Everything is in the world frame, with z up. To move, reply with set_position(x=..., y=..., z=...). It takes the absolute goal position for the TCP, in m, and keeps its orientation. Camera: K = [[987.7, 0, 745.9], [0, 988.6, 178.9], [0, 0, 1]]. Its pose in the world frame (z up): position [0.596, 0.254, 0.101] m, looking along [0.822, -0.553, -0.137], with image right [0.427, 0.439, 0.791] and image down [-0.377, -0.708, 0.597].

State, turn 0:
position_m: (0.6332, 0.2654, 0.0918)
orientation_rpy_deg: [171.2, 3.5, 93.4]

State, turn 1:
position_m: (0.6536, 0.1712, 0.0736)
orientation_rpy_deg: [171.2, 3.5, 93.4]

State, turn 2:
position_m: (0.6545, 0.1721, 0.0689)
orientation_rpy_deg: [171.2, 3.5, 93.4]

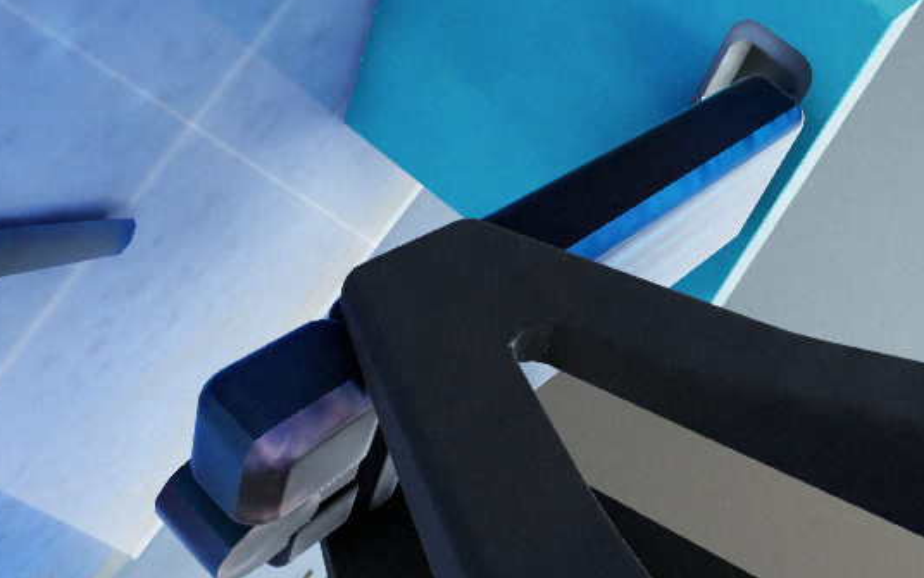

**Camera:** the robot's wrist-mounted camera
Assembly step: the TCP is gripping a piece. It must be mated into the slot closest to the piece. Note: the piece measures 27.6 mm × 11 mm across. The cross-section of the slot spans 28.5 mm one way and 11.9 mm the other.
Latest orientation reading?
[171.2, 3.5, 93.4]
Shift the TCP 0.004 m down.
set_position(x=0.6545, y=0.1721, z=0.0649)
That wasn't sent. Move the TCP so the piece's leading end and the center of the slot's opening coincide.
set_position(x=0.6571, y=0.1719, z=0.0638)
